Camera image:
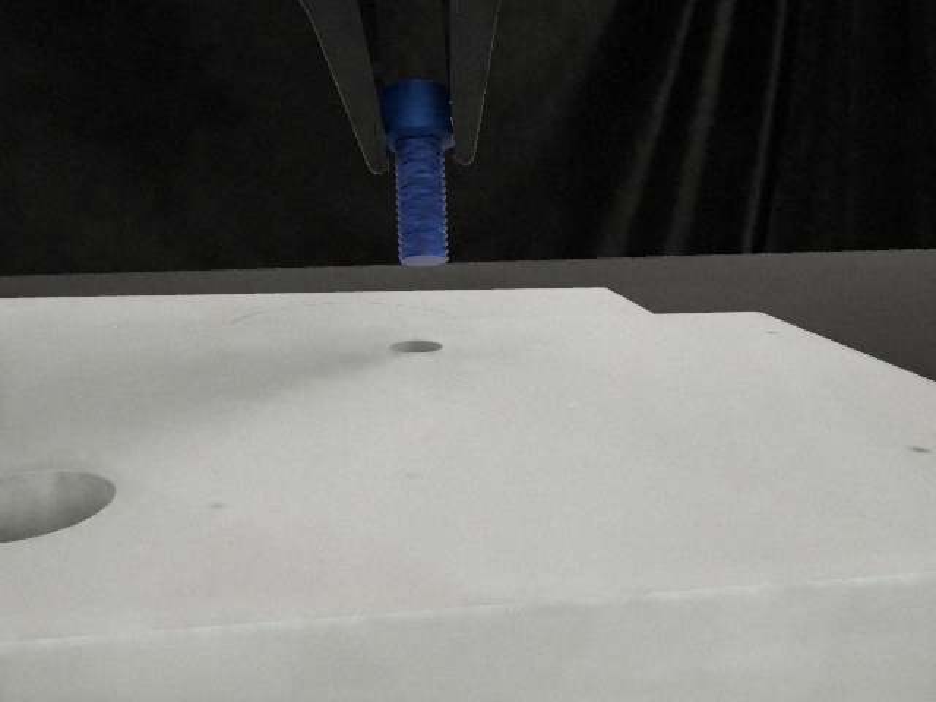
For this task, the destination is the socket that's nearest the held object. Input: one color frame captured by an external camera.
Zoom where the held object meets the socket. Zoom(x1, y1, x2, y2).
zoom(150, 0, 600, 450)
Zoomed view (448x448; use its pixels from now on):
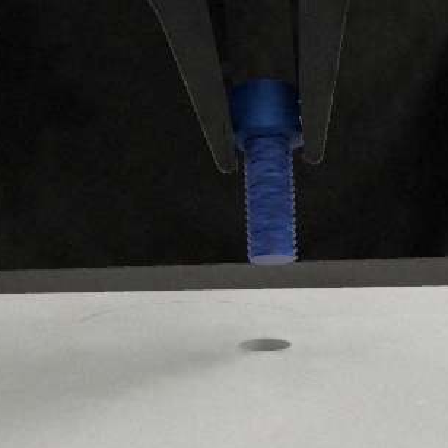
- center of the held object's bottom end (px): [272, 260]
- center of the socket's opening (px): [265, 344]
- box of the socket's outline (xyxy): [238, 338, 291, 350]
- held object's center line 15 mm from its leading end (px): [268, 171]
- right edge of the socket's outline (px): [291, 343]
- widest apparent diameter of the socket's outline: 52 px
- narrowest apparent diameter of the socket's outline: 12 px
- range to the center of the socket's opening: 14.3 cm
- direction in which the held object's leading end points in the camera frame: [0.05, 0.99, -0.12]
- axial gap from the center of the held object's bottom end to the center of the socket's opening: 15.2 mm
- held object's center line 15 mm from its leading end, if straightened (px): [271, 165]
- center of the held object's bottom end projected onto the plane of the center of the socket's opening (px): [272, 350]
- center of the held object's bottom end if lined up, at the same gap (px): [264, 256]
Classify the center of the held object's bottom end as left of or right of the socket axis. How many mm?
1.3 mm right
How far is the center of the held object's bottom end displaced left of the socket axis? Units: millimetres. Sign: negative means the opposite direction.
-1.3
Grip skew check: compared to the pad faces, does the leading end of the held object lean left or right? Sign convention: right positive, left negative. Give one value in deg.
-2
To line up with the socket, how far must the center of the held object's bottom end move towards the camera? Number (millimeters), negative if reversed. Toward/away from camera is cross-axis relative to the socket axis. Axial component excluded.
-4.6
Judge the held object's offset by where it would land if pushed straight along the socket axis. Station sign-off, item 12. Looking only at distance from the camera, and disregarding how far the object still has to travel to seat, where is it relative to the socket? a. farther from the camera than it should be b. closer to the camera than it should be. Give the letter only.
b
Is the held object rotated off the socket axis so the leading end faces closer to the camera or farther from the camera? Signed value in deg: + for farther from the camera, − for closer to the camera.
-21
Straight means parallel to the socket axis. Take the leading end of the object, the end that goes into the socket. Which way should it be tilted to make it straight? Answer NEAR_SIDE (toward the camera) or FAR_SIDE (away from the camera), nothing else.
FAR_SIDE
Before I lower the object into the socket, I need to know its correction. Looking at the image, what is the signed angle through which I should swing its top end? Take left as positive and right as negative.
-2°
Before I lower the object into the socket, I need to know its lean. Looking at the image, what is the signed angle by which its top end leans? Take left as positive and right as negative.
2°
